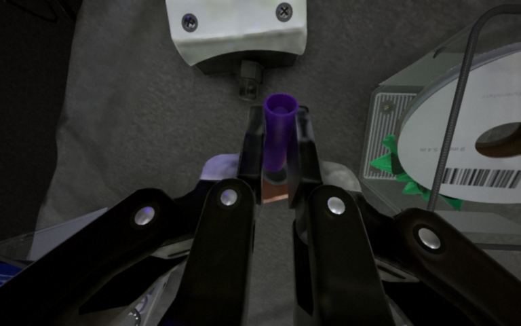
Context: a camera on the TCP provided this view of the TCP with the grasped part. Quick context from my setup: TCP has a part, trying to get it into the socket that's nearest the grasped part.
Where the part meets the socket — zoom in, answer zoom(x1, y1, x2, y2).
zoom(200, 100, 320, 220)
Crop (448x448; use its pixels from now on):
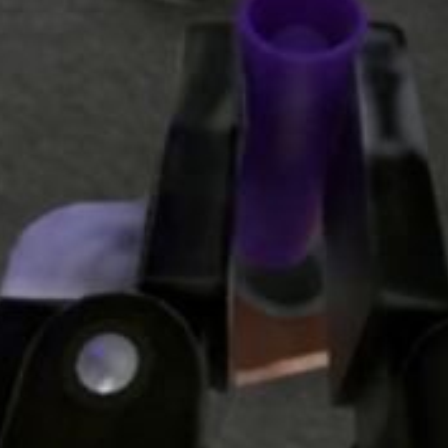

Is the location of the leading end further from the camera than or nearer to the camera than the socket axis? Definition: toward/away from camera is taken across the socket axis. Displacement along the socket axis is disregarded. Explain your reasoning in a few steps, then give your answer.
Leading end at [273, 232], socket at [287, 255]
Gap along the axis ≈ 4.3 mm
Pushed straight in, it lands at [271, 241]
Its miss has a component of 10.6 px further from the camera
Scale that way ≈ 5.37 px/mm
Offset = 10.6 / 5.37 = 2.0 mm
So: Further

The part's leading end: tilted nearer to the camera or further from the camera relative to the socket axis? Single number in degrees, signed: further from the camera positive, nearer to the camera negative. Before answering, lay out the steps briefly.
If it were straight, the part would be seen about 20° from end-on
It's seen about 31° from end-on
Its tail end leans 31 - 20 = 11° further from the camera, so its leading end points nearer to the camera
So: -11
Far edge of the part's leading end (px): [281, 199]
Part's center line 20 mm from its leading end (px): [283, 159]
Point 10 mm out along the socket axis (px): [292, 236]
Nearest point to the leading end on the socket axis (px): [289, 248]
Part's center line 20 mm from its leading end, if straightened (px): [282, 184]
